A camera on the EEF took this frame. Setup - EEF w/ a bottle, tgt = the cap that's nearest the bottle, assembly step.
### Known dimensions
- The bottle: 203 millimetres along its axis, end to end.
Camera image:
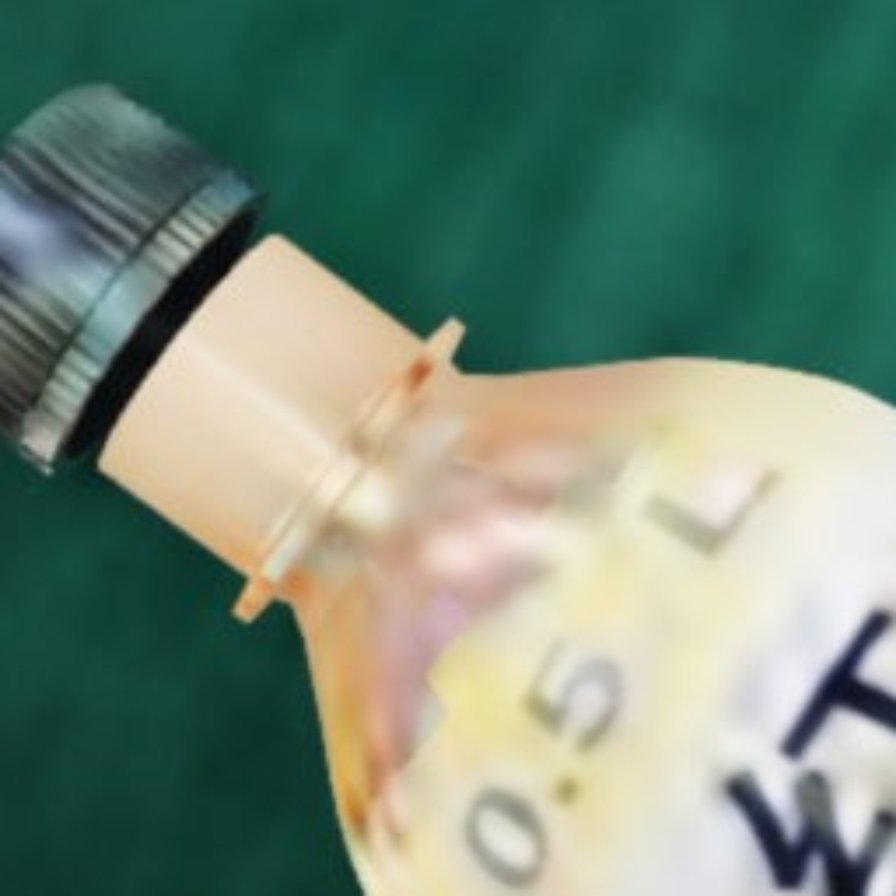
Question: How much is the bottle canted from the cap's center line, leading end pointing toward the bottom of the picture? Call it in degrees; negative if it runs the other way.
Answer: 0

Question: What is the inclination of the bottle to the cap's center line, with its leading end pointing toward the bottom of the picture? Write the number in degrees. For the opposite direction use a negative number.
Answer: 0

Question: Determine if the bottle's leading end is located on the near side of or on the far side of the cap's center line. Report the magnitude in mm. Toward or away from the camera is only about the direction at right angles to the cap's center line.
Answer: 0.3 mm to the near side

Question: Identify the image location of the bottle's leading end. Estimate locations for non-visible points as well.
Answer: (189, 351)

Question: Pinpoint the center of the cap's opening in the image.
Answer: (160, 333)

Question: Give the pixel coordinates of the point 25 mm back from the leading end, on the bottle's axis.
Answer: (430, 526)

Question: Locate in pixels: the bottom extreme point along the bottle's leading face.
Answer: (100, 471)

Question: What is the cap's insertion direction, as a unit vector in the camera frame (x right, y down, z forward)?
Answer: [-0.81, -0.58, 0.02]

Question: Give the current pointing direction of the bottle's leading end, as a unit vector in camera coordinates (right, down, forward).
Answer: [-0.81, -0.59, 0.02]

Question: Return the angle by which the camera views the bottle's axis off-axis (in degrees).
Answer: 82

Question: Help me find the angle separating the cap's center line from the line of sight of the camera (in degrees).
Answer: 81

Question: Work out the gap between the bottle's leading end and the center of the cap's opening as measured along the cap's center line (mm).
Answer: 2.9

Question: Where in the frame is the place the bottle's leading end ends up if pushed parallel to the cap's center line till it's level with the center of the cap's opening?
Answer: (161, 331)
